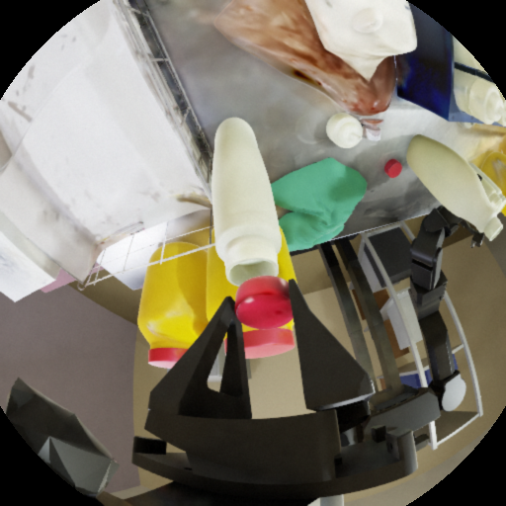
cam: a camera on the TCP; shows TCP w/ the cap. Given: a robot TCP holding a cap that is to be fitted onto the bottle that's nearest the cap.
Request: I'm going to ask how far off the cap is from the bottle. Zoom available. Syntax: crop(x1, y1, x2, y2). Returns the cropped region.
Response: crop(200, 230, 330, 360)
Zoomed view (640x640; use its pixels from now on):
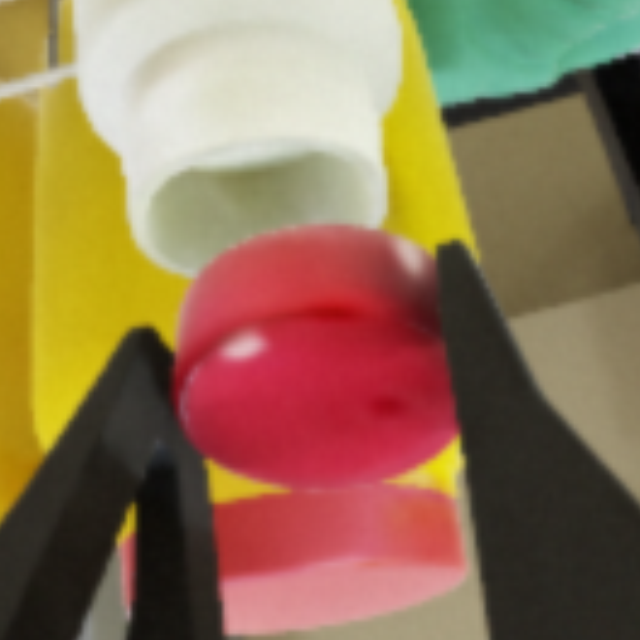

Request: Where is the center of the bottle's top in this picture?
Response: [260, 218]

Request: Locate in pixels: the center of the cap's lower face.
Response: [322, 330]

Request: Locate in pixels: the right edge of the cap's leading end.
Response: [467, 317]

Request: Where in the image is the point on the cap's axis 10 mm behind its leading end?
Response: [324, 389]

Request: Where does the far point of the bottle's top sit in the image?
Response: [272, 282]

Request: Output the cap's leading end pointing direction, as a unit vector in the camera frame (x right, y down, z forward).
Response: [0.02, -0.59, 0.81]

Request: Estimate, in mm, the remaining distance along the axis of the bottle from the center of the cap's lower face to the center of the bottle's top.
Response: 9.2 mm

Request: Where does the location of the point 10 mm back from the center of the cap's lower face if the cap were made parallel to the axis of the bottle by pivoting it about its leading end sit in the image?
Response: [333, 399]

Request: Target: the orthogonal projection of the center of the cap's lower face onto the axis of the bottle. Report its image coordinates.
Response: [269, 283]

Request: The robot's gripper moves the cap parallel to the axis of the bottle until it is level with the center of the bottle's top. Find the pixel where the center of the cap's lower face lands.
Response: [313, 270]

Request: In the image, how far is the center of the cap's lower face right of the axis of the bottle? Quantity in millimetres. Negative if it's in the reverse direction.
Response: 5.8

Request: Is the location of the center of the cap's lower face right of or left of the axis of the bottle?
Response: right

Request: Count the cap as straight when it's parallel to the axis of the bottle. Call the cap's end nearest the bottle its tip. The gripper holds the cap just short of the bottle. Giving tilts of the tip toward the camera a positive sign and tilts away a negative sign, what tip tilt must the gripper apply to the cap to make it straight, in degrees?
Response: +16°

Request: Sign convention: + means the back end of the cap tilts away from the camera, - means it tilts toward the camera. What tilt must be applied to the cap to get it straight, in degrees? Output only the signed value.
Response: +16

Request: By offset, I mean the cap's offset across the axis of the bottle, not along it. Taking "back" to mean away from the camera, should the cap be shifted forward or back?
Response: forward

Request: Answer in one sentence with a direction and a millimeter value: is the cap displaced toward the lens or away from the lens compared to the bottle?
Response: It is displaced 14.9 mm away from the lens.

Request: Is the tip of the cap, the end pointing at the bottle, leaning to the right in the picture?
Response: Yes

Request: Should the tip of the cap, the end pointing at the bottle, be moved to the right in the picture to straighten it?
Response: No
